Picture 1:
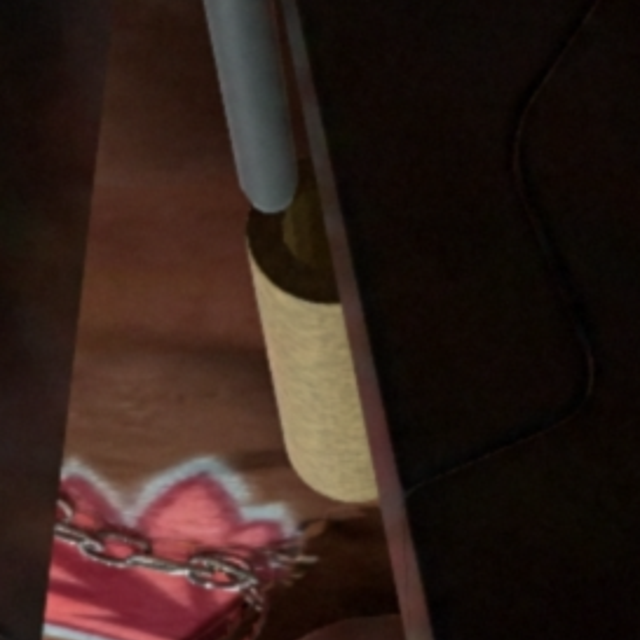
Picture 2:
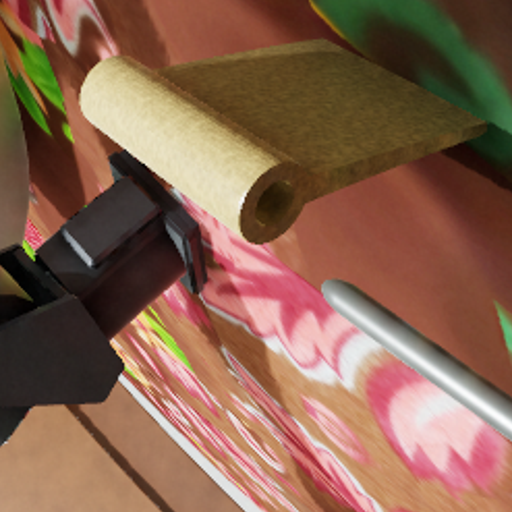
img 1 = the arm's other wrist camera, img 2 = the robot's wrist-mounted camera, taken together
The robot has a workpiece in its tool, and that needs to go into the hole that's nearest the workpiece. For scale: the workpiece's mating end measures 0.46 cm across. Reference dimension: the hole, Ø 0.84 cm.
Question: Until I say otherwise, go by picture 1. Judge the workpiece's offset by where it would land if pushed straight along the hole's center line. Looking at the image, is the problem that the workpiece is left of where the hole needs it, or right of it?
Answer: It's left of it.
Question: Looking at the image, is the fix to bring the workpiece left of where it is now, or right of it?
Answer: The fix is to bring it right.
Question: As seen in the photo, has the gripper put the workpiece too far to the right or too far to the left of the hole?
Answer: It has put it too far to the left.
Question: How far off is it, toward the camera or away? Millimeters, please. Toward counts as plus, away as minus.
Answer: +7.3 mm
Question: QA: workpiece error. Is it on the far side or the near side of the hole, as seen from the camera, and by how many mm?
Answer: Near side, 7.3 mm
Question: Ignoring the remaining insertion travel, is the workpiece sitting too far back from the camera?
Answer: No.
